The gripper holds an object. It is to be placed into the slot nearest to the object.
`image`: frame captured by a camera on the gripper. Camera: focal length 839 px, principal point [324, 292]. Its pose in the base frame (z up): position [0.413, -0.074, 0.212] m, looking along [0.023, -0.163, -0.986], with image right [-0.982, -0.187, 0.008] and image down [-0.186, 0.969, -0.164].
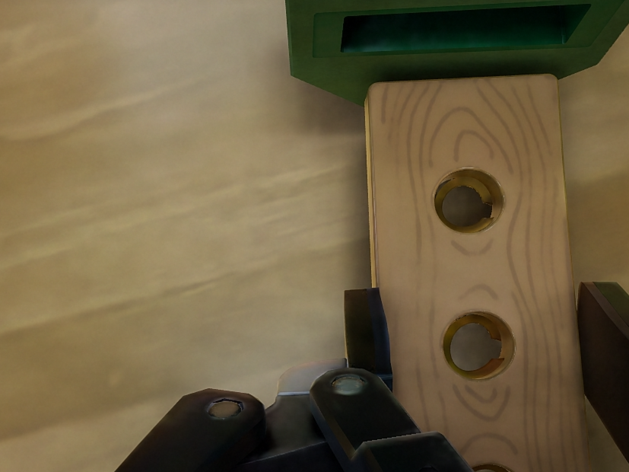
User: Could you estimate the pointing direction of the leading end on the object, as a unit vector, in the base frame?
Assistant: [0.22, -0.98, 0.00]
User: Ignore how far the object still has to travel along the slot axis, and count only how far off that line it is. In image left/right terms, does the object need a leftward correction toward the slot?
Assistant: No
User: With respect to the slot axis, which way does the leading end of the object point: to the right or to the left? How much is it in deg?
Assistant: 0.6° right
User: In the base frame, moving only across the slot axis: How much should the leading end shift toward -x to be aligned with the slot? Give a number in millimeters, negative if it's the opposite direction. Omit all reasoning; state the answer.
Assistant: -3
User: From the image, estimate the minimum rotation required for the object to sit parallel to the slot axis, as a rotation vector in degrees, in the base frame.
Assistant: [0, 0, 1]
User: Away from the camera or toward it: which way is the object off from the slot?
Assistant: away
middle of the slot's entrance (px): [460, 29]
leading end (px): [457, 80]
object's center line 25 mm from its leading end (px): [465, 191]
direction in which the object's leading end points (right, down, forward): [-0.04, -0.99, 0.17]
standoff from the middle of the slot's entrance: 2 mm
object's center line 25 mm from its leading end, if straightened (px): [466, 191]
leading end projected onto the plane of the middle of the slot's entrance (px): [457, 71]
